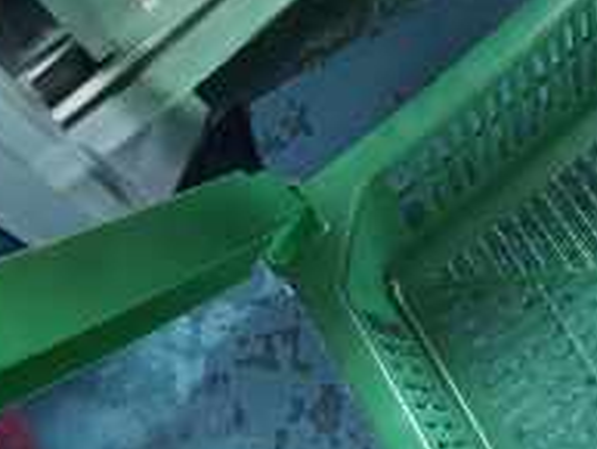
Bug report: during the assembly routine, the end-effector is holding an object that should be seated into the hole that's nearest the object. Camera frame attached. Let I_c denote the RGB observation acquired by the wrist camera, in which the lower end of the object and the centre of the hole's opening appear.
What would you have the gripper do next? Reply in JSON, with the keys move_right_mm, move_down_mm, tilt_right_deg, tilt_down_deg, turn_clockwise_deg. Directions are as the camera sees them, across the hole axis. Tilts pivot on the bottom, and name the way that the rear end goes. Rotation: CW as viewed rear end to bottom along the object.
{"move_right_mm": -0.3, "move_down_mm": -1.6, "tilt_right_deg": 19, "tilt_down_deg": -23, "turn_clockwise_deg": 11}

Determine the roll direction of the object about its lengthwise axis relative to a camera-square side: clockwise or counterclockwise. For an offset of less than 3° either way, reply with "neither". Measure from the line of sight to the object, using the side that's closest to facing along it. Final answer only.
Counterclockwise

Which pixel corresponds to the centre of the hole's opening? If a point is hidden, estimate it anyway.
[283, 223]

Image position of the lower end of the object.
[271, 209]

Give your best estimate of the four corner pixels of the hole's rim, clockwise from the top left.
[244, 218], [292, 182], [323, 229], [273, 266]

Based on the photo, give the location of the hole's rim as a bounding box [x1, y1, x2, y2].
[244, 182, 323, 266]

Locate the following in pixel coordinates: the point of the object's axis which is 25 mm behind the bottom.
[232, 228]

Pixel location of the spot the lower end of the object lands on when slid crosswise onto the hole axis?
[269, 204]

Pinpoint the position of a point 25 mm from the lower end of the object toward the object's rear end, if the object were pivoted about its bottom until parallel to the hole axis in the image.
[249, 179]

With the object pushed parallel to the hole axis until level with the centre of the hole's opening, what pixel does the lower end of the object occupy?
[286, 228]
